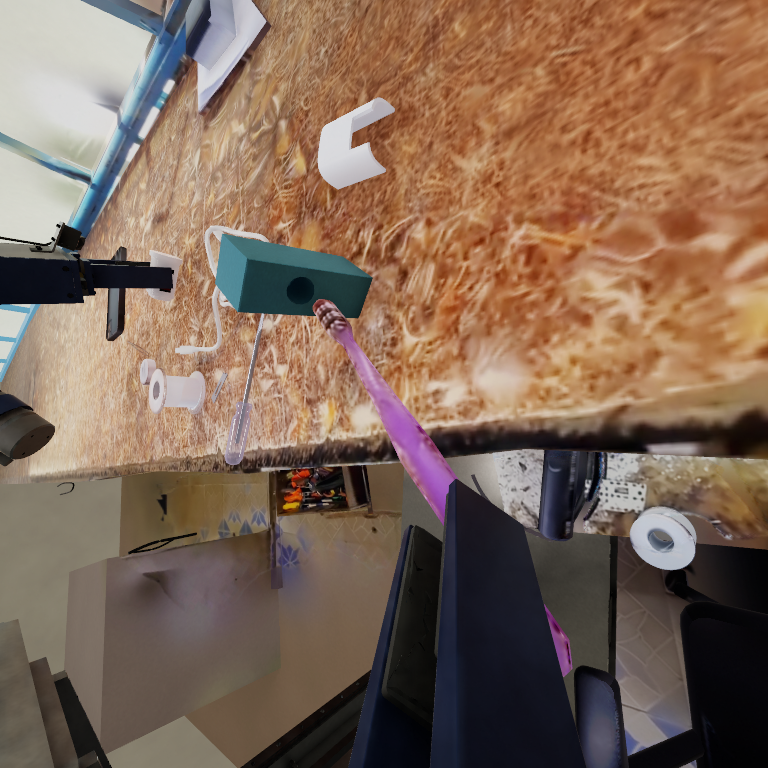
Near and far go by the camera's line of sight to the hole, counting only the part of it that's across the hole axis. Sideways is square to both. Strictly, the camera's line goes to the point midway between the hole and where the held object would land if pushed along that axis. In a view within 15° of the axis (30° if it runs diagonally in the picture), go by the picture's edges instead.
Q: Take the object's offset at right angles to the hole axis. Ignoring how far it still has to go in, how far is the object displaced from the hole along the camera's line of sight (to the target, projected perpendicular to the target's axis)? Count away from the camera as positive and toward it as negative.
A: -2.6 mm

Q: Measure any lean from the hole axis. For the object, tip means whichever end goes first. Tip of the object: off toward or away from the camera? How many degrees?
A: Away, 2.8°

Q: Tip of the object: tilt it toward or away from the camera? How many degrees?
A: Toward, 2.8°

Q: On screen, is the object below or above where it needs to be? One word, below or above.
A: above

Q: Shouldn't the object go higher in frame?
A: No

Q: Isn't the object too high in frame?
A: Yes

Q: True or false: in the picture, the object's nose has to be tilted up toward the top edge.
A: False

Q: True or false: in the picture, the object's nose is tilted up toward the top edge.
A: True
